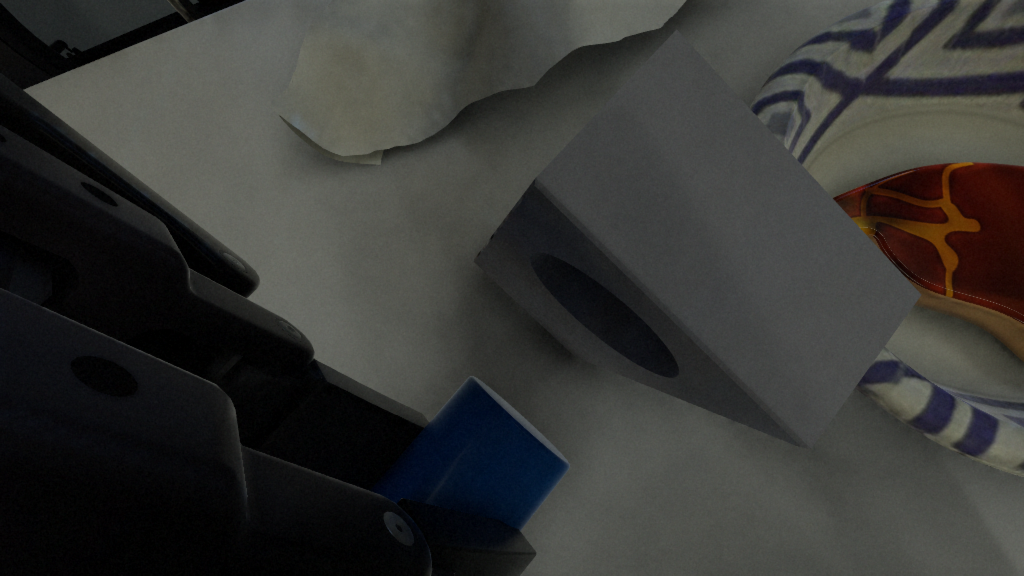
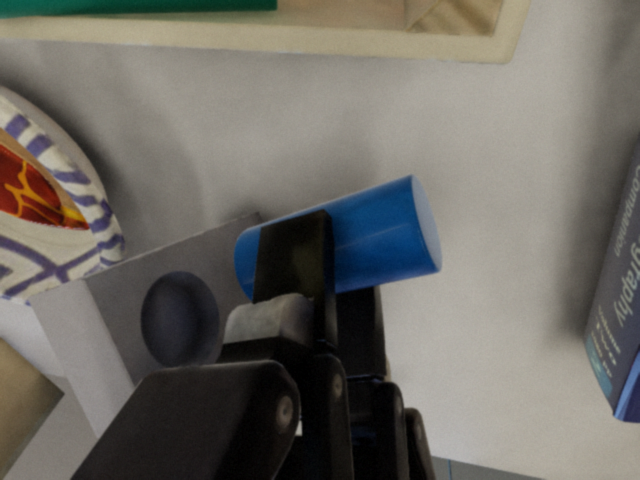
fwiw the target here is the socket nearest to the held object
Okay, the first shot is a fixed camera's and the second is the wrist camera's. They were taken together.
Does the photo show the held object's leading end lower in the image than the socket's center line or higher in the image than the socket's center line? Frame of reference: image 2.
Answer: Higher

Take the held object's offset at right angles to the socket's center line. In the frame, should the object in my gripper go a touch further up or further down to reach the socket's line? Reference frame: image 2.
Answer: down

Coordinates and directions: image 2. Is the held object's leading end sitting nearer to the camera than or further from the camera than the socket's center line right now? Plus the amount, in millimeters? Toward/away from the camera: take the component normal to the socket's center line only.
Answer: Further, 15.4 mm

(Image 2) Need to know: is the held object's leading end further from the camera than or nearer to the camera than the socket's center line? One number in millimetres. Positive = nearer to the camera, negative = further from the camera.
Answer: -15.4

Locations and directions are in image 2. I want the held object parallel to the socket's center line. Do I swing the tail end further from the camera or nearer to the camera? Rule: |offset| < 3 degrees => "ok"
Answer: ok
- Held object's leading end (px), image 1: [520, 418]
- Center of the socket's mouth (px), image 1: [598, 315]
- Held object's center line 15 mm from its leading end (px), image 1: [474, 472]
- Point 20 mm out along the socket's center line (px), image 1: [527, 398]
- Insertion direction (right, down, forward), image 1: [0.67, -0.73, 0.14]
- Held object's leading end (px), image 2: [260, 267]
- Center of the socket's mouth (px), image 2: [184, 319]
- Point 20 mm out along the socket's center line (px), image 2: [229, 309]
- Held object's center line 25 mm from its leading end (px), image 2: [321, 250]
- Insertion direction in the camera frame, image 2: [-0.88, 0.24, 0.42]
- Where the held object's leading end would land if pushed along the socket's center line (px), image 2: [209, 280]
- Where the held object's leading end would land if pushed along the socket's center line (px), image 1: [591, 334]
